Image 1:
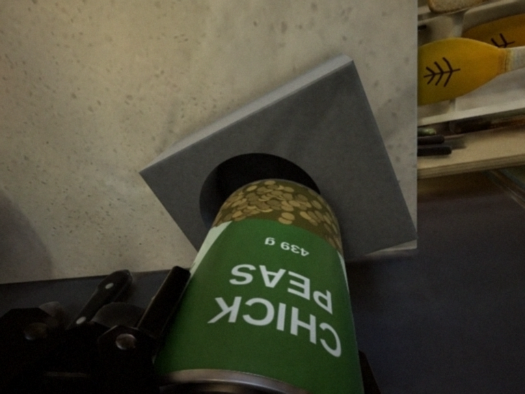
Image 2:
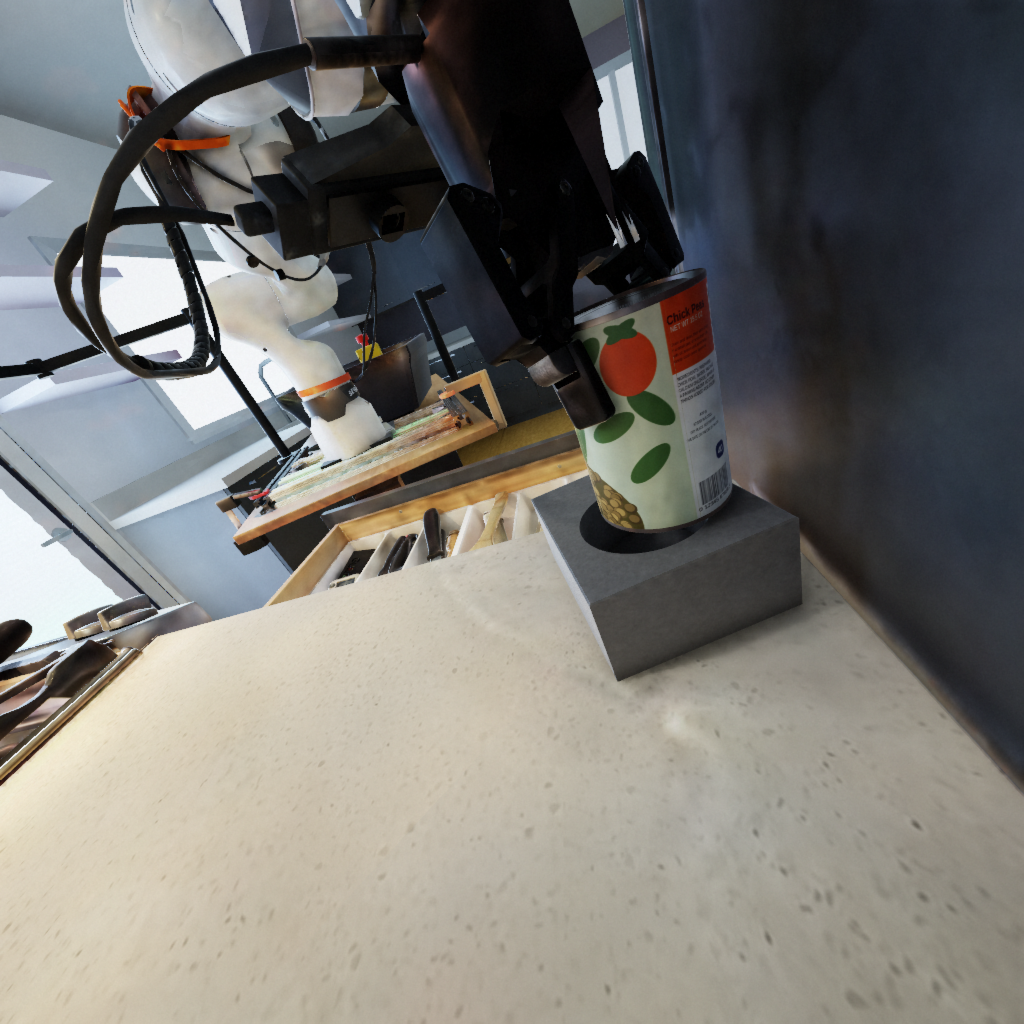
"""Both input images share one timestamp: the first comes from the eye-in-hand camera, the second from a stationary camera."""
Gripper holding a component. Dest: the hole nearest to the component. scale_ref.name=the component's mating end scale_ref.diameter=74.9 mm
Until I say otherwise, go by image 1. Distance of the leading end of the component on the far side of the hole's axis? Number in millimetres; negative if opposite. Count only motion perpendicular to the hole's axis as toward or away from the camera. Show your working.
Image 1: leading end at [276, 233], hole at [260, 212]
Image 2: leading end at [662, 496], hole at [641, 513]
Let g be the gap along the axis, d the offset away from image 1's camera, and s the offset to the right in image 1
s ≈ 12.5 mm
In image 1 it looks 9.7 mm out along the axis: 0.54 g + 0.84 d - 0.05 s = 9.7
In image 2 it looks 7.0 mm out along the axis: 0.84 g - 0.17 d + 0.51 s = 7.0
Solving: g = 2.9 mm, d = 10.5 mm
So: 10.5
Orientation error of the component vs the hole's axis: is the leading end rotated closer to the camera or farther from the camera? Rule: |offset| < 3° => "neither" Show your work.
Leading end at [276, 233]
50 mm back along its center line: [266, 295]
If it were straight, that would be at [266, 295]
The difference has a component of 0.1 px farther from the camera
At about 1.52 px/mm, that's 0.1 / 1.52 = 0.1 mm
Its rear end leans asin(0.1 / 50) = 0° that way
So: neither
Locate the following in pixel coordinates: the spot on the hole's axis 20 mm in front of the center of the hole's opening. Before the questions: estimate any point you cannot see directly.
[254, 231]
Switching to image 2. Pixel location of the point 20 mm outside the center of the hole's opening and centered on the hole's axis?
[634, 484]
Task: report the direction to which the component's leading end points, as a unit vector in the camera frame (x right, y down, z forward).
[0.35, 0.82, 0.45]
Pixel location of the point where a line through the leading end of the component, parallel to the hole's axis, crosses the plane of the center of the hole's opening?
[663, 500]
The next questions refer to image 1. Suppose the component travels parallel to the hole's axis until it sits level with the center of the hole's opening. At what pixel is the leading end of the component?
[277, 230]
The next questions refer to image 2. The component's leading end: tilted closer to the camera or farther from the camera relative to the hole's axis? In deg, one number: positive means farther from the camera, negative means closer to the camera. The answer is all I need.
0
